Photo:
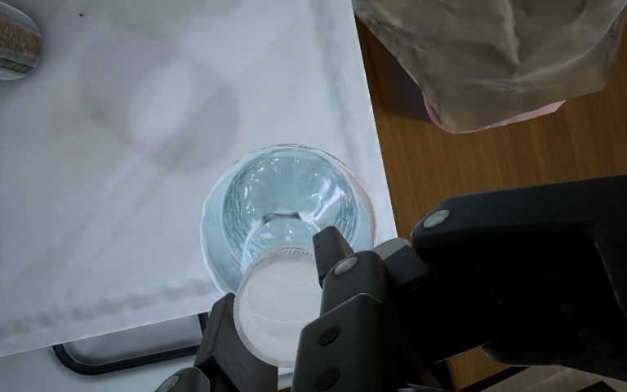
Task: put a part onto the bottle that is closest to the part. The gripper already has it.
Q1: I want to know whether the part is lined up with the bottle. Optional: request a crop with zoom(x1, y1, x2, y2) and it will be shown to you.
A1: zoom(140, 122, 410, 392)
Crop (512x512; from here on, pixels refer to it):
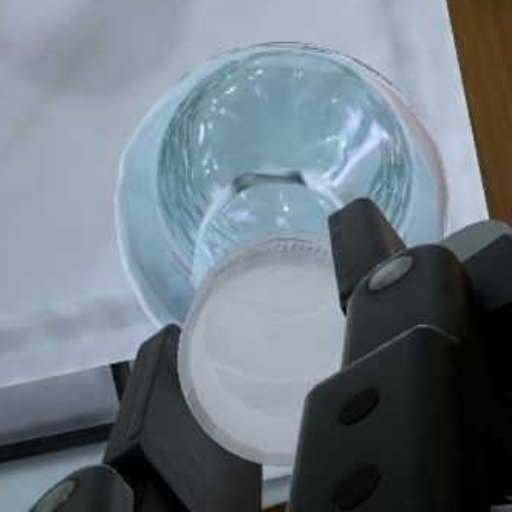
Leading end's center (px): x=291, y=332
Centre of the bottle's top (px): x=278, y=266
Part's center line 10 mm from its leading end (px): x=287, y=353
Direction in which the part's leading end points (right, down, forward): [0.02, -0.08, 1.00]
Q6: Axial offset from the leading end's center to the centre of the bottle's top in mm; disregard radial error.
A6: Hard to tell when looking along the axis: about 0 to 14 mm. A look from the side would settle it.
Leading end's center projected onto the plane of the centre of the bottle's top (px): x=291, y=320
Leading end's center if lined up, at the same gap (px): x=277, y=276
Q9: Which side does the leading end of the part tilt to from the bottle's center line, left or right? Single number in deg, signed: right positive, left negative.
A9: +3
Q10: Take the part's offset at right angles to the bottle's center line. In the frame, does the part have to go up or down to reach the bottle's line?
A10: It has to go up in the frame.
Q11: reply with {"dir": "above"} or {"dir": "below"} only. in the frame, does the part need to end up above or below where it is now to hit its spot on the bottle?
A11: {"dir": "above"}
